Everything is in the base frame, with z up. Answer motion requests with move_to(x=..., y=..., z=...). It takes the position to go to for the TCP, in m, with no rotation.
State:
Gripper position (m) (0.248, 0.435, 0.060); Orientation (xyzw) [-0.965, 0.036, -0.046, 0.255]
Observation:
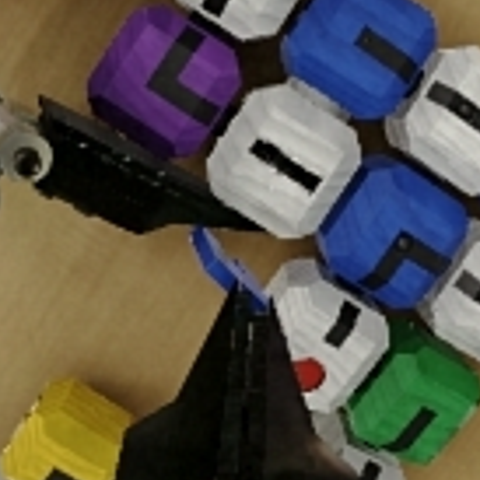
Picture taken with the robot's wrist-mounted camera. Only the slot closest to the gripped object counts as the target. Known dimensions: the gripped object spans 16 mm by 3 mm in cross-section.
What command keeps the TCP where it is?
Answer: move_to(x=0.248, y=0.435, z=0.060)
